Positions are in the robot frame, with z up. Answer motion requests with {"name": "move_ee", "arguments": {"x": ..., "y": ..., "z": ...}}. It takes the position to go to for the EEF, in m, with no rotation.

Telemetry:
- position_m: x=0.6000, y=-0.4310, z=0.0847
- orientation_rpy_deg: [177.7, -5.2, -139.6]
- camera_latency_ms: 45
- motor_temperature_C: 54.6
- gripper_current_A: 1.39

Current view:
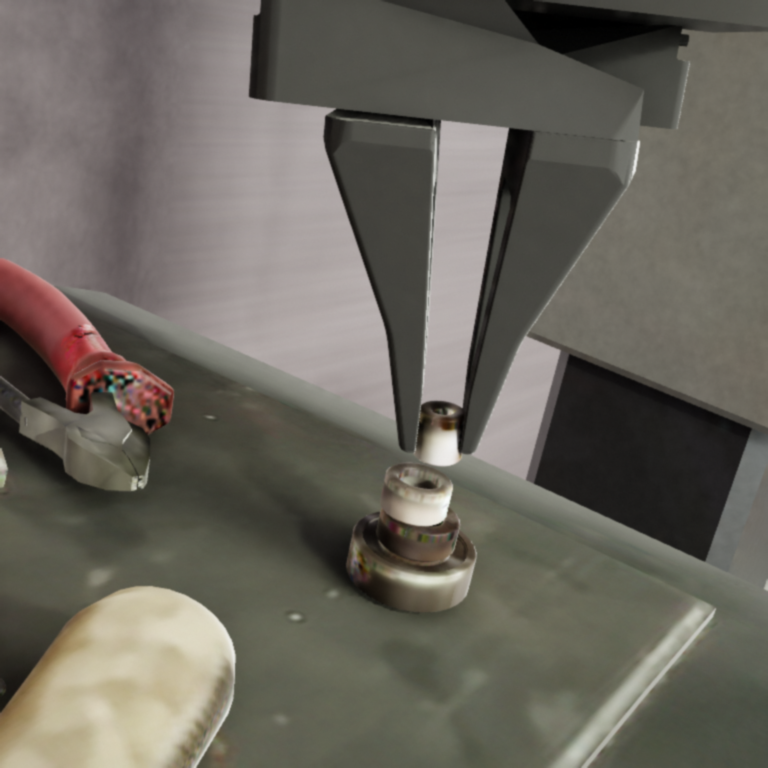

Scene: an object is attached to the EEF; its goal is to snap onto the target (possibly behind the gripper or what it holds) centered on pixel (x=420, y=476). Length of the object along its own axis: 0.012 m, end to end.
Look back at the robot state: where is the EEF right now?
x=0.6000, y=-0.4310, z=0.0847
